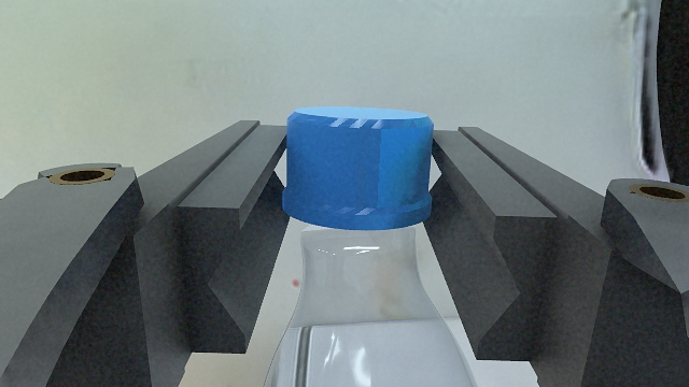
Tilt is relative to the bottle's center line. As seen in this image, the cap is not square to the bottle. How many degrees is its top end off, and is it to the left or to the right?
6.4 degrees, to the right
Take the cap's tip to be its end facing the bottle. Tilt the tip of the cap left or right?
Right
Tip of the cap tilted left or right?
Left
